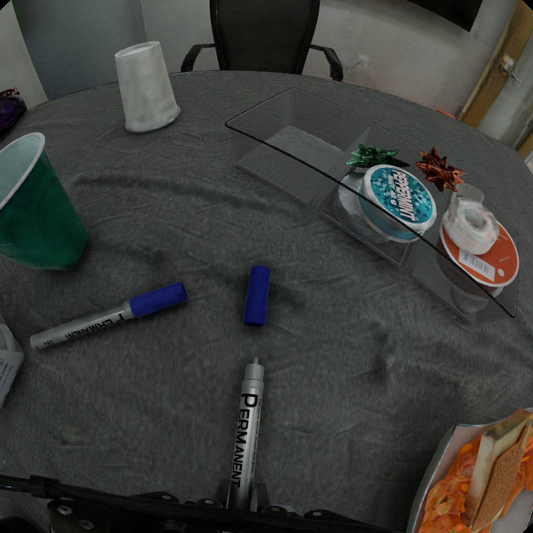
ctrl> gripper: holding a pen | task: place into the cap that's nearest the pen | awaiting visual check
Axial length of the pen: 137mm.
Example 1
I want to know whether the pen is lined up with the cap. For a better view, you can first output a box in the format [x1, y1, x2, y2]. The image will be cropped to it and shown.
[170, 250, 320, 400]
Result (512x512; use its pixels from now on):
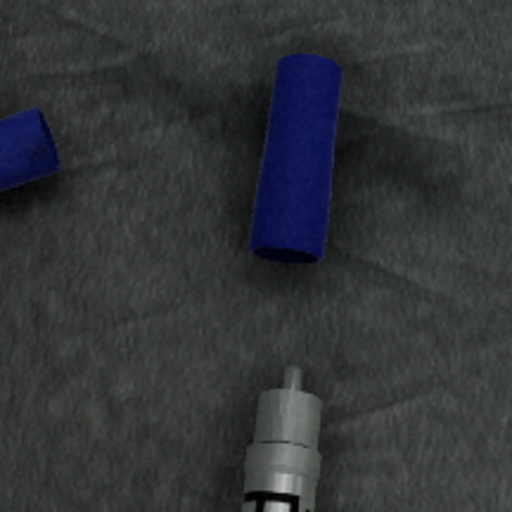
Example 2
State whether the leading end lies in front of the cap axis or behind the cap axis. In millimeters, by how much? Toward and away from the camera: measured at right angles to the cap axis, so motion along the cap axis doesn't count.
Hard to tell from this view: probably between 4.0 mm in front and 6.0 mm behind. A closer look or another angle would help.
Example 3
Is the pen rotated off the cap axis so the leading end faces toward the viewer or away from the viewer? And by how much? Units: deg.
15.5° away
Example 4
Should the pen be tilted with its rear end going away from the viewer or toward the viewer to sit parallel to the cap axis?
away
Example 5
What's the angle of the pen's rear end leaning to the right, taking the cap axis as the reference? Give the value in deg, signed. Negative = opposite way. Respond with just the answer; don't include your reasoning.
0.0
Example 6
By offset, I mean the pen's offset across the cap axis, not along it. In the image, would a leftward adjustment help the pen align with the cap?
Yes
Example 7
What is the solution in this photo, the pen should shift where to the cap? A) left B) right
A
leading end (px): (294, 365)
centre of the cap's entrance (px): (285, 255)
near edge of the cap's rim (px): (286, 248)
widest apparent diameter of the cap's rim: 65 px
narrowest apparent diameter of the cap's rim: 14 px
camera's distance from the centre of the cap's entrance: 19.1 cm
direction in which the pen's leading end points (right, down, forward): [0.09, -0.75, 0.66]
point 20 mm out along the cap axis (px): (274, 345)
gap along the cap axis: 23.9 mm
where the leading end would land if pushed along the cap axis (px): (307, 257)
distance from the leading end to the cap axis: 4.8 mm
